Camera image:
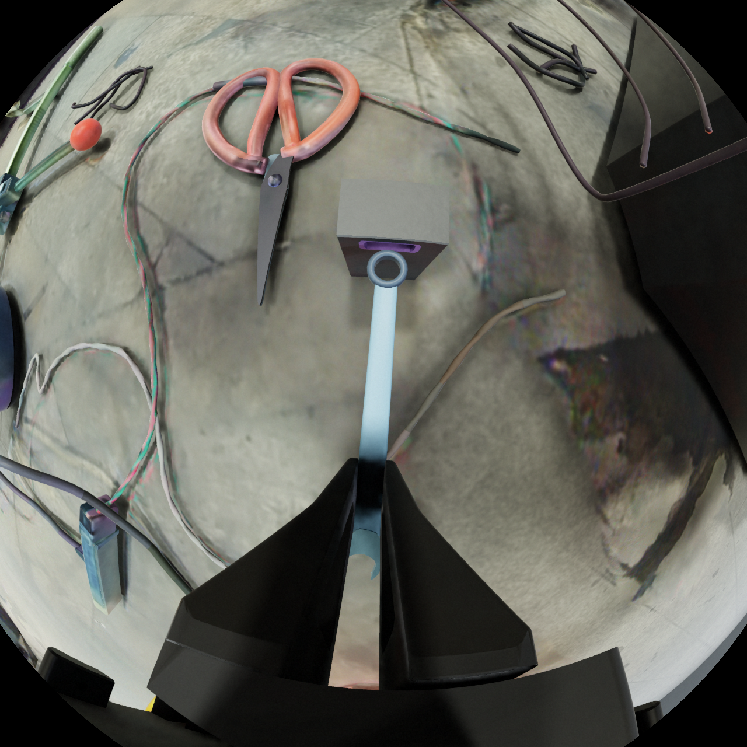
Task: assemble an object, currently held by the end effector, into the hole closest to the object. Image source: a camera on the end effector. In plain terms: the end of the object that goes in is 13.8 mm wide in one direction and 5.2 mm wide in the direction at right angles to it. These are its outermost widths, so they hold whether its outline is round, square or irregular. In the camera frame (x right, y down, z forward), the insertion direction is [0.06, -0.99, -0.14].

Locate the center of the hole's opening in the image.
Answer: [389, 246]
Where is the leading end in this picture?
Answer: [388, 251]
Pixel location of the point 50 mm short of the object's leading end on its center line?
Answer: [377, 395]
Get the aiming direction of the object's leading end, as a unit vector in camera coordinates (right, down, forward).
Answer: [0.08, -1.00, -0.04]
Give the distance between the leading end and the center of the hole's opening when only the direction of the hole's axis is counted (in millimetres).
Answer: 3 mm
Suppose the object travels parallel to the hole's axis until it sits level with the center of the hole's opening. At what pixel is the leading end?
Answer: [389, 242]
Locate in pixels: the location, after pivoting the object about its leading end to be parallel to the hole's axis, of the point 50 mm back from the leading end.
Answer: [380, 393]
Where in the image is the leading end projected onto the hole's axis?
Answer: [389, 255]
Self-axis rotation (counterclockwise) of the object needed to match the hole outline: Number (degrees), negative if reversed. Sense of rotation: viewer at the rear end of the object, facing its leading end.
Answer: -3
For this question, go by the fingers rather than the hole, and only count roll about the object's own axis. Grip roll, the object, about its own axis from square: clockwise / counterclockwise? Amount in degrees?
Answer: 0°
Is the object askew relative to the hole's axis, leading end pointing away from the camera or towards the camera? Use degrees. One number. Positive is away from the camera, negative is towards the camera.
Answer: 6
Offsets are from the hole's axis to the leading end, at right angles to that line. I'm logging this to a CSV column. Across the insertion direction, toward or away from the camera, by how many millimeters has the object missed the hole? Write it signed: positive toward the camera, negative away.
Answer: 6
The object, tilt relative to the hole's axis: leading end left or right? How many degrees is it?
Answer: right, 1°
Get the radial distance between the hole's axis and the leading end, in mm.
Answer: 6 mm
